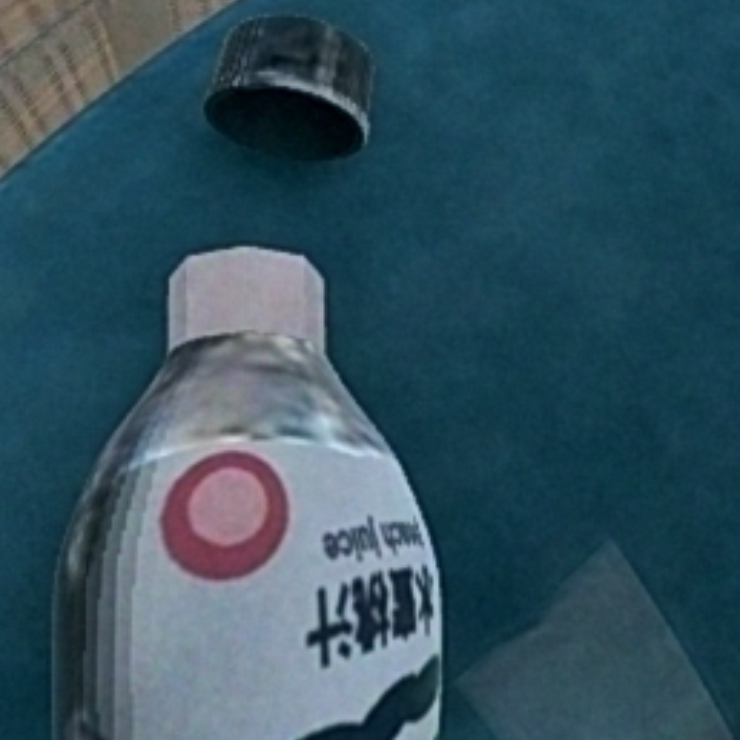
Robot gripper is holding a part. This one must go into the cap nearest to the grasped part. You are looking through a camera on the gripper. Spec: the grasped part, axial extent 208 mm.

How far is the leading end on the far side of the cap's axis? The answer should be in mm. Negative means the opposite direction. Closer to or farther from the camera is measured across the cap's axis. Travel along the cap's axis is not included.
-7.7
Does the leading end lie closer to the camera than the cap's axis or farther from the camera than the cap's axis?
Closer
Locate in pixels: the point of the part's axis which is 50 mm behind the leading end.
(247, 545)
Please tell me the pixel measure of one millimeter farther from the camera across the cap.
2.2
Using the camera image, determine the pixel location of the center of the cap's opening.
(284, 125)
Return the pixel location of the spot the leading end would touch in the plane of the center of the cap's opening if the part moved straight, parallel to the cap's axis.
(283, 107)
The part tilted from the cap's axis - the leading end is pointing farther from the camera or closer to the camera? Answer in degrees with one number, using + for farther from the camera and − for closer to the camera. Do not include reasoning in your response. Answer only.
7
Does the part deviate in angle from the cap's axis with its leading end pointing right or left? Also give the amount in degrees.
Left, 12°
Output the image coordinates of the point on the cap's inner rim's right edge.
(355, 142)
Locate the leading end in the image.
(245, 277)
